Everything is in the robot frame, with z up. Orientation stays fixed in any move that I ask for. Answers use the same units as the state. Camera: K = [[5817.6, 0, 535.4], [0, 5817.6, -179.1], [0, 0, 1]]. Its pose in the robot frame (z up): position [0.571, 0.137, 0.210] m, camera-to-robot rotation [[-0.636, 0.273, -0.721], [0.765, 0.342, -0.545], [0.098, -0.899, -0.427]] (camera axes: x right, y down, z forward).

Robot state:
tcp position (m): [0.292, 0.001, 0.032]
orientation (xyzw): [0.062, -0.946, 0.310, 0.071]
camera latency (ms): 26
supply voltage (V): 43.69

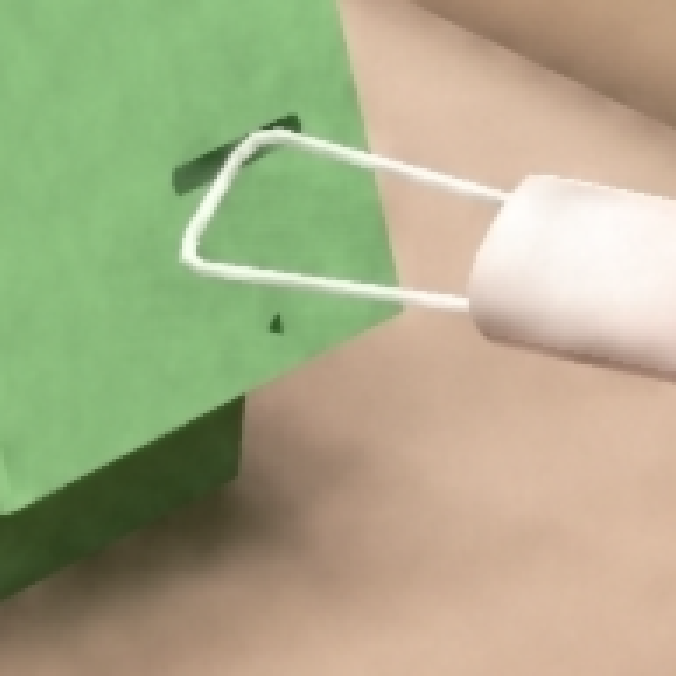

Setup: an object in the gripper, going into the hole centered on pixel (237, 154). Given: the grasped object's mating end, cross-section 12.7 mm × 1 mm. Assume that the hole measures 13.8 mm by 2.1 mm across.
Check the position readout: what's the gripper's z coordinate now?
0.032 m

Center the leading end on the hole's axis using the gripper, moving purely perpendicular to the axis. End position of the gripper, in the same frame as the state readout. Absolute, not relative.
[0.287, 0.000, 0.033]
